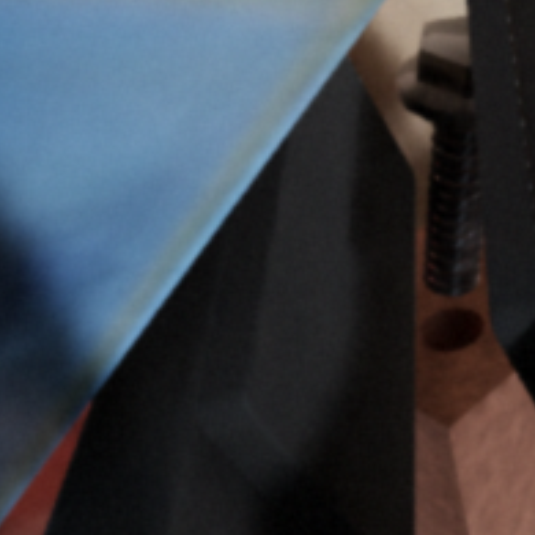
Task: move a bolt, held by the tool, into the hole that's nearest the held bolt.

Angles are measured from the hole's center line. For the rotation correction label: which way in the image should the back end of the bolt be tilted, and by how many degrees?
Left, 11.3°

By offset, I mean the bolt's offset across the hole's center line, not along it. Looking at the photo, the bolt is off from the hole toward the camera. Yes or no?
No

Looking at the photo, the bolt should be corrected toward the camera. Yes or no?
Yes

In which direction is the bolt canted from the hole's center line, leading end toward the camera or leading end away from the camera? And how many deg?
Away, 5.7°

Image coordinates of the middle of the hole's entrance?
[451, 329]

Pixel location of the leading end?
[450, 283]

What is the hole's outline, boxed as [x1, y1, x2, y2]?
[418, 308, 484, 351]

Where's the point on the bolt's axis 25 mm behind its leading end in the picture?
[467, 65]

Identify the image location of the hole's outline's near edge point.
[455, 351]

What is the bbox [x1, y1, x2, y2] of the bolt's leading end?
[422, 264, 478, 302]

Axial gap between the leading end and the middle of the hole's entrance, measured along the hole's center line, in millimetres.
2.3 mm

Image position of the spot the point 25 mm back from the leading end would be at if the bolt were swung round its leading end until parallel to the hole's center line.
[410, 58]

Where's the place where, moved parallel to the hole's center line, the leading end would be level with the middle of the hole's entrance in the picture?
[453, 301]
